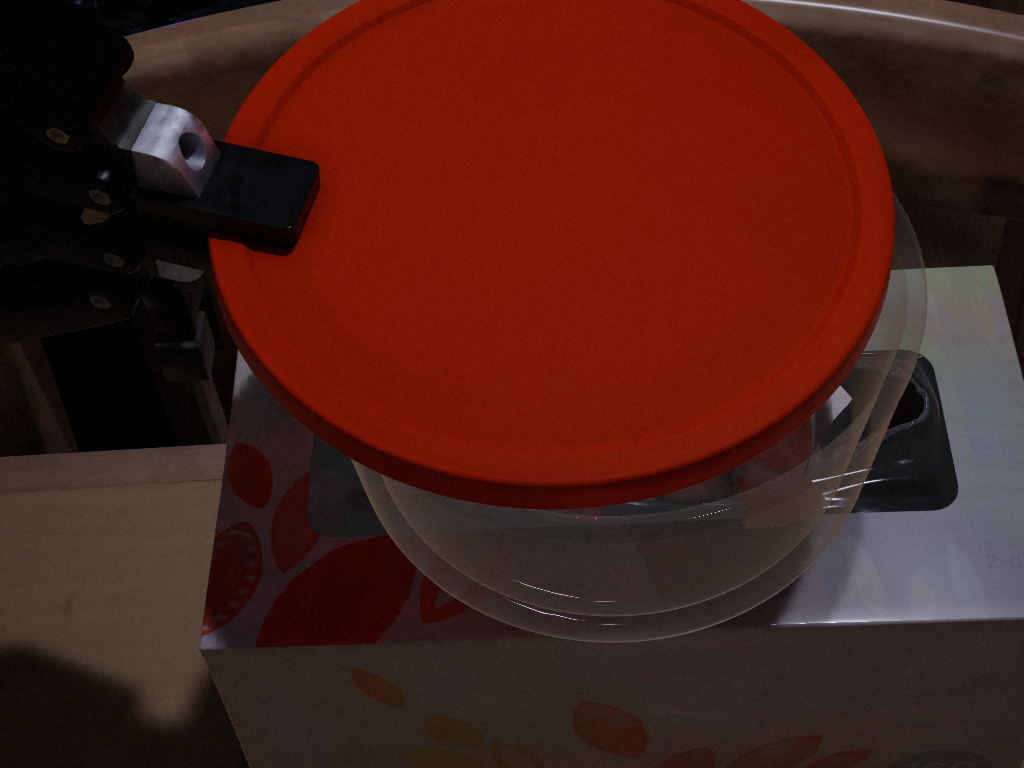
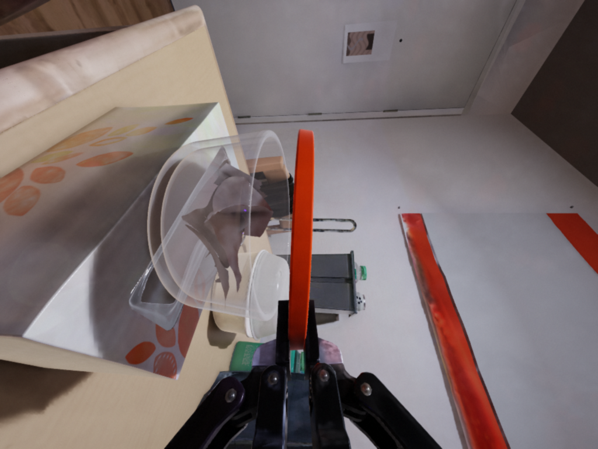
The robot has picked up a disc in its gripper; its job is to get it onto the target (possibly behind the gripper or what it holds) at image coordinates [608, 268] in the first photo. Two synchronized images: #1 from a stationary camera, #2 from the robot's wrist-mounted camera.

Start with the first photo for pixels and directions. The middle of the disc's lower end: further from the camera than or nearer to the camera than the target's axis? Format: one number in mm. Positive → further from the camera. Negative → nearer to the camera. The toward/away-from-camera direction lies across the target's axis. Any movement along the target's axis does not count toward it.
2.3
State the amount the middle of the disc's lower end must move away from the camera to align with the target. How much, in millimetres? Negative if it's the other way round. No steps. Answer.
-2.3
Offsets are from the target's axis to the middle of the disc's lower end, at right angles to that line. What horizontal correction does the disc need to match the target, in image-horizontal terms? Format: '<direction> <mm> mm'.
right 13.7 mm
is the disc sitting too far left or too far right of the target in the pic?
too far left
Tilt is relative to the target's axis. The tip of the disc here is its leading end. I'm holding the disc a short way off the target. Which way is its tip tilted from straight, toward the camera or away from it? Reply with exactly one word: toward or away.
away
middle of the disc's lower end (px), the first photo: x=549, y=214
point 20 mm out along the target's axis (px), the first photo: x=608, y=210
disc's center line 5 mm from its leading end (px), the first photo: x=549, y=200
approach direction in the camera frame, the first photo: [0.06, 0.62, 0.78]
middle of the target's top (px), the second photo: x=277, y=225
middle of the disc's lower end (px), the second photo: x=295, y=236
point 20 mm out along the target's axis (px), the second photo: x=300, y=225
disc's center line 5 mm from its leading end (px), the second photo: x=301, y=236
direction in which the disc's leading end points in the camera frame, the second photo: [-1.00, -0.04, 0.01]
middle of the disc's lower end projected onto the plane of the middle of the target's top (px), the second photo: x=274, y=236
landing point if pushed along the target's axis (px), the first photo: x=552, y=263
